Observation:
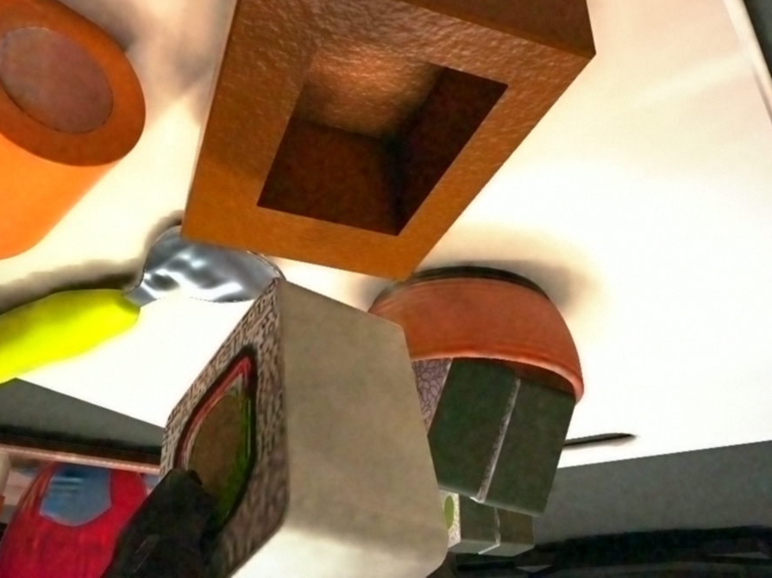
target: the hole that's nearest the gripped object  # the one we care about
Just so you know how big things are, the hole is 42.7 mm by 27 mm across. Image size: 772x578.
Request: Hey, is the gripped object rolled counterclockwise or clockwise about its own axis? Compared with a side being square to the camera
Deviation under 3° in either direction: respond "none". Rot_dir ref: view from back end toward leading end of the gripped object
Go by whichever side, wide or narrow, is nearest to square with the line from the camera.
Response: Clockwise
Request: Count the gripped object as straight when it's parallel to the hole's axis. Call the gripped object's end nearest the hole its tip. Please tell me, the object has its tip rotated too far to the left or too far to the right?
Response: Too far to the left.
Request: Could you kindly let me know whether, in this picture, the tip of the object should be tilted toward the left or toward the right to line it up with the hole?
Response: The tip should be tilted toward the right.
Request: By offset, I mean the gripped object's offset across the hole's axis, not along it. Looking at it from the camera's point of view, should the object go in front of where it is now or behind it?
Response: front
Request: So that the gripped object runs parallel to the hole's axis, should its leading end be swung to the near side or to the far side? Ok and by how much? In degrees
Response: 19.3° to the near side
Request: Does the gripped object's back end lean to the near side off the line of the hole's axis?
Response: Yes
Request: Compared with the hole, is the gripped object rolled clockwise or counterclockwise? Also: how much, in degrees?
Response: 15.7° clockwise
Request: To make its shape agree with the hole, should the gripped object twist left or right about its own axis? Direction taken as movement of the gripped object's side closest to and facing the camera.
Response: Left
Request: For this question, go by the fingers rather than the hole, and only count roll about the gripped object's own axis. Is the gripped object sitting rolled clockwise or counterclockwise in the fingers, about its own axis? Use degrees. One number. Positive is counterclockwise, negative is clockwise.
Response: -1.3
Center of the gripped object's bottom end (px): (278, 369)
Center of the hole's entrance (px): (367, 152)
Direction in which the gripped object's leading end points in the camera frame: [-0.12, -0.64, 0.76]
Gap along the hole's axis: 30.4 mm
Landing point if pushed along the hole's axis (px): (294, 208)
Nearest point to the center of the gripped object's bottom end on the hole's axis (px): (360, 328)
